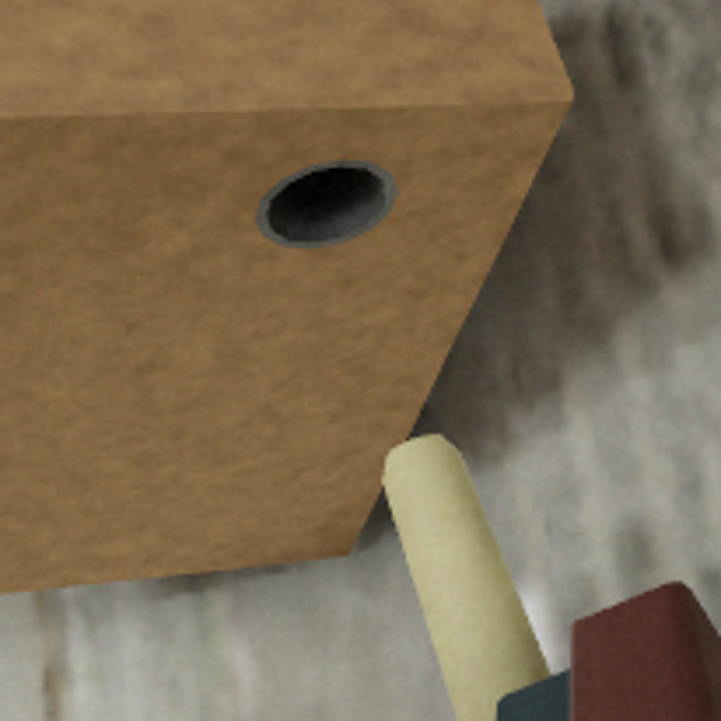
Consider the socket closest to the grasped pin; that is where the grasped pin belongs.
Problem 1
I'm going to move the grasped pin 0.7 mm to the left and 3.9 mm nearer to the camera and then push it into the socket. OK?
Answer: No. That move goes the wrong way. Swing the grasped pin's back end 4° to the left and 13° nearer to the camera, pivoting on its leading end. Move the grasped pin 0.7 mm to the left and 3.9 mm further from the camera. Then slide it straight in.
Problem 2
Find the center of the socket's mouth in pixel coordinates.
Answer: (327, 205)
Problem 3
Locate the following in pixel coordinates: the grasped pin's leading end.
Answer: (414, 446)
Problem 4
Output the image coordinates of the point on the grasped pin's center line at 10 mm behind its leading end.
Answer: (499, 680)
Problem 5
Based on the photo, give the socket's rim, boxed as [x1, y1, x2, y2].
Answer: [266, 166, 387, 242]
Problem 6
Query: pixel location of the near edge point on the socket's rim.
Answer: (316, 170)
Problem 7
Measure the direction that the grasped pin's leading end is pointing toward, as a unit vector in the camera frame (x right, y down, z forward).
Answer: [-0.32, -0.87, 0.37]
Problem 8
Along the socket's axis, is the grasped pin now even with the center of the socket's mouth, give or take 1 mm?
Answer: No
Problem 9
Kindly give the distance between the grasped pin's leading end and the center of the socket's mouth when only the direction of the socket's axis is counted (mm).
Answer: 15.6
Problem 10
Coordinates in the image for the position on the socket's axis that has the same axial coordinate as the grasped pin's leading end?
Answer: (409, 491)
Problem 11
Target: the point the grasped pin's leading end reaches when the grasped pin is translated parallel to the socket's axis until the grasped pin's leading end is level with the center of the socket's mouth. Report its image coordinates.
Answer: (328, 154)
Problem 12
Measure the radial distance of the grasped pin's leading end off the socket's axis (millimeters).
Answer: 4.0
